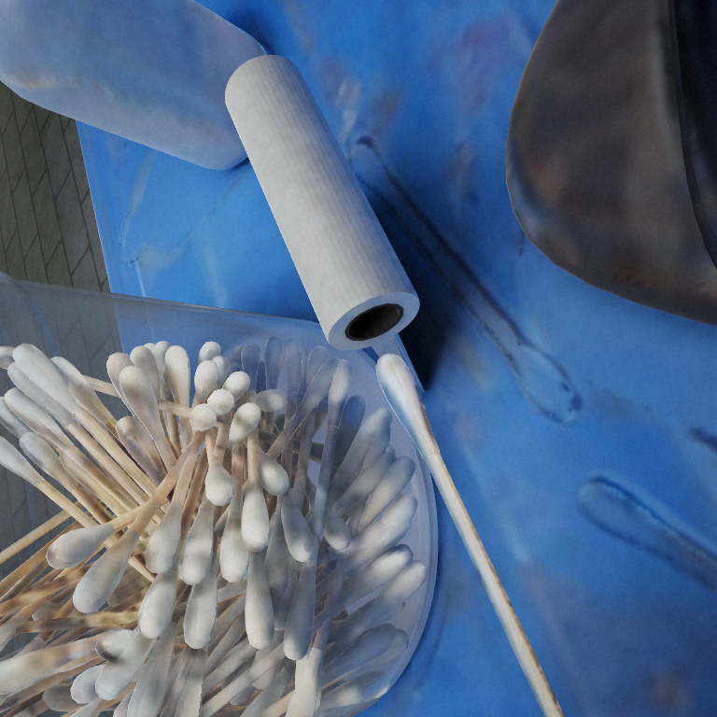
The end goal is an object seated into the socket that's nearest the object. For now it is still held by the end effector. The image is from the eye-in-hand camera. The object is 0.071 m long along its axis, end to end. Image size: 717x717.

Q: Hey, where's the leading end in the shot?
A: (385,356)
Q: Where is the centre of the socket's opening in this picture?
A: (374,322)
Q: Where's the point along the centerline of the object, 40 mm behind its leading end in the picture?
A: (530,664)
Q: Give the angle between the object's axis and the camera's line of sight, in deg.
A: 67°
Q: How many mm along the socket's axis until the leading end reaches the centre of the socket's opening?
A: 3.0 mm
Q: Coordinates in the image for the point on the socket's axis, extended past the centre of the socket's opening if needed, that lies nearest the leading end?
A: (383,341)
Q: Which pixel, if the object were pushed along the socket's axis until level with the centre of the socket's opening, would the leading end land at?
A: (376,338)
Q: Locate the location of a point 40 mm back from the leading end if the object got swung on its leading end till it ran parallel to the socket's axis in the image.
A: (530,664)
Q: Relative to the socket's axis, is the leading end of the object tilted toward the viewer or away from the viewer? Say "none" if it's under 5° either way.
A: none
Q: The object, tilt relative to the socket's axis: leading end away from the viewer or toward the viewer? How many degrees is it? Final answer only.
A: 0°
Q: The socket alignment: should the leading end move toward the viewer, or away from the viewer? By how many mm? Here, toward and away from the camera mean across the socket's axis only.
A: toward, 4.6 mm
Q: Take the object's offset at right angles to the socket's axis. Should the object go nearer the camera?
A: Yes
